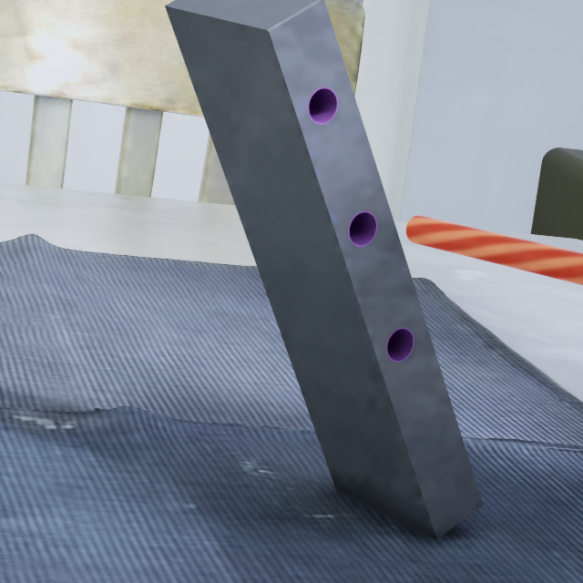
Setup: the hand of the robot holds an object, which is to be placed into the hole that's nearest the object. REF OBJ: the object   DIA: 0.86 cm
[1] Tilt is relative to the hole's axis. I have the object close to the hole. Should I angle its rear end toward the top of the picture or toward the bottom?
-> Bottom

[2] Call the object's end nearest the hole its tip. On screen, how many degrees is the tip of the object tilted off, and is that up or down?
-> 3.1°, down

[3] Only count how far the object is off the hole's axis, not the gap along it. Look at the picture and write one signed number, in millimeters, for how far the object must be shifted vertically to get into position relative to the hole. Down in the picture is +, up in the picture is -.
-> +5.2 mm

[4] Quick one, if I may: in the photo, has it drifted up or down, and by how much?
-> Up, 5.2 mm

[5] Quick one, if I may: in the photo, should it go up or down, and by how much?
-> Down, 5.2 mm
